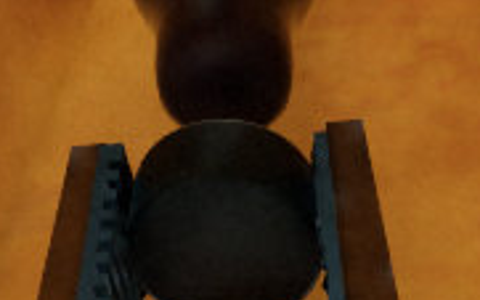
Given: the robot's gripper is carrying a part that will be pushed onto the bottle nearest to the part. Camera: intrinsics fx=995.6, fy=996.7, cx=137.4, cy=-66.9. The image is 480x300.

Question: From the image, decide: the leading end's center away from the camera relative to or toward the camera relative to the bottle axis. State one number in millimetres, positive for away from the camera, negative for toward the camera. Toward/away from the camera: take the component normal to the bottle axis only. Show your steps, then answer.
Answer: Leading end at (225,192), bottle at (224,97)
Gap along the axis ≈ 21.0 mm
Pushed straight on, it lands at (224,117)
Its miss has a component of 19.5 px away from the camera
Scale that way ≈ 4.33 px/mm
Offset = 19.5 / 4.33 = 4.5 mm
Answer: 4.5
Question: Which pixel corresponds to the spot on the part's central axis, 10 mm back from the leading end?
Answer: (224,234)
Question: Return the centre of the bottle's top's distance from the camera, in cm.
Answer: 19.0 cm
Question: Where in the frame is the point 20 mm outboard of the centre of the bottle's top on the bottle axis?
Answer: (225,167)
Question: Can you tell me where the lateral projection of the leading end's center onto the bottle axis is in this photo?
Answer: (225,171)
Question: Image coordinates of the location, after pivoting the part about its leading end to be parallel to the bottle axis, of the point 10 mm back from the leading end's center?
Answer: (226,234)
